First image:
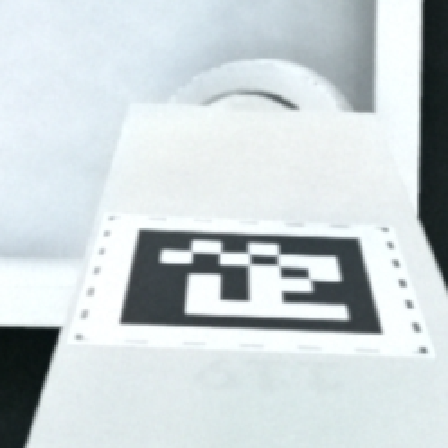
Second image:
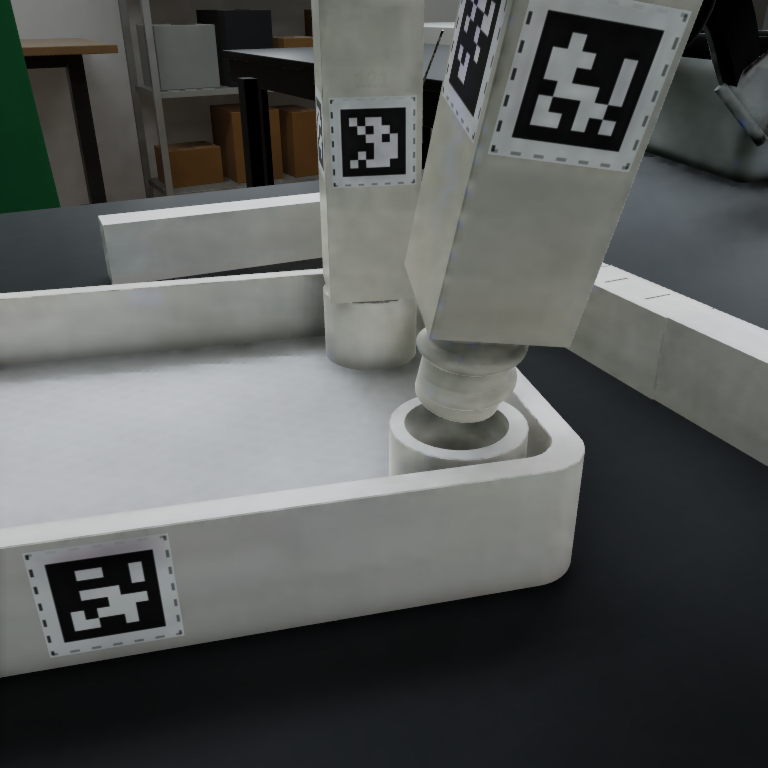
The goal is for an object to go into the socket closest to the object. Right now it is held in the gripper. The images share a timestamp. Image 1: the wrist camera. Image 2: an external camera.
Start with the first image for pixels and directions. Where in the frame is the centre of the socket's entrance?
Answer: [248, 170]

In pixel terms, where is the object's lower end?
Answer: [245, 160]

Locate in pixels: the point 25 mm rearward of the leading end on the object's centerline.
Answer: [247, 220]

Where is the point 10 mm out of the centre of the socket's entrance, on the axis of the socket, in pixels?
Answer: [239, 177]

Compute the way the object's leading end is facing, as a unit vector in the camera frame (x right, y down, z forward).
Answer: [-0.01, -0.37, 0.93]

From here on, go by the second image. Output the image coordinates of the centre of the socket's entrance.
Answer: [456, 422]

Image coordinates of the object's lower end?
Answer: [455, 397]

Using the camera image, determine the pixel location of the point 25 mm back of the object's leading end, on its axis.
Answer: [481, 307]

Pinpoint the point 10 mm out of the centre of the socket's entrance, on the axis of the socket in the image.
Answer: [457, 384]

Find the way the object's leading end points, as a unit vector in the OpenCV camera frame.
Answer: [-0.17, 0.79, 0.59]

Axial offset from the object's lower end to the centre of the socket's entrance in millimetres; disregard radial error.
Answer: 6 mm

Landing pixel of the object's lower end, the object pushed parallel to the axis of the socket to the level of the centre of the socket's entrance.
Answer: [455, 418]

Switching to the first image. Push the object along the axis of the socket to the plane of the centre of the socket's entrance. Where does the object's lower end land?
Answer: [250, 156]

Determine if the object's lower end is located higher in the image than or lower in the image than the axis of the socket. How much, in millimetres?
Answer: 2 mm higher

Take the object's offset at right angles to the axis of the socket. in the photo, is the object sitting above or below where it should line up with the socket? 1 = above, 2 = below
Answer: 1

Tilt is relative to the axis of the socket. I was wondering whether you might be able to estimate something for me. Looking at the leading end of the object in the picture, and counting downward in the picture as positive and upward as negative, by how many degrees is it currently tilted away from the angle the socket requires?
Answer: -13°

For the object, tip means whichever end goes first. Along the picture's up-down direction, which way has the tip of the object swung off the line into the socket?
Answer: Upward

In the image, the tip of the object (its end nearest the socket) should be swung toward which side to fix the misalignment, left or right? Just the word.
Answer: right

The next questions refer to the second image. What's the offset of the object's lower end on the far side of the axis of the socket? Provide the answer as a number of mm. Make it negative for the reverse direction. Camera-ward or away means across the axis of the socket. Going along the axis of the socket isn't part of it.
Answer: 2

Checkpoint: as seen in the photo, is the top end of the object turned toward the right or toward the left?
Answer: right
